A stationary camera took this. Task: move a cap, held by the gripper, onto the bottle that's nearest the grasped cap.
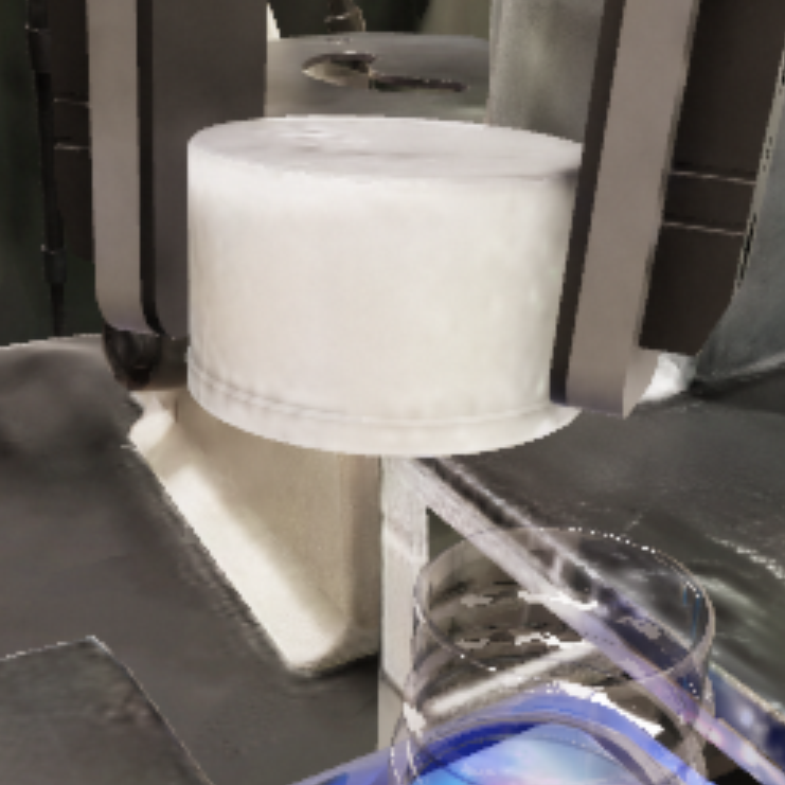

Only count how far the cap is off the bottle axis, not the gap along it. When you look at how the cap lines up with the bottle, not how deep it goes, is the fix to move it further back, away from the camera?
No
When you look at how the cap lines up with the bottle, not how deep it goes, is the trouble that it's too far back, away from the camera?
Yes
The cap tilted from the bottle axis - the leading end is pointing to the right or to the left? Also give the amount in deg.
1 degree left
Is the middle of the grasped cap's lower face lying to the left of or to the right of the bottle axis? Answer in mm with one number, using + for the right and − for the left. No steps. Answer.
-20.0
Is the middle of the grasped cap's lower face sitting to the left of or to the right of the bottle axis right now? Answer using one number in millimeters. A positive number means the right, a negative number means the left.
-20.0
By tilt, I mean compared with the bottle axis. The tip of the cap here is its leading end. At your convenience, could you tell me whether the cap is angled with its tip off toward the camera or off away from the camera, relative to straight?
Toward
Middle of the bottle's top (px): [561, 595]
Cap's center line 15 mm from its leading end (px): [393, 233]
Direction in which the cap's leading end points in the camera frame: [-0.05, 0.88, 0.48]
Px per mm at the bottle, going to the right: 8.9
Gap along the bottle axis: 23.4 mm
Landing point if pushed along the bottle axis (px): [386, 570]
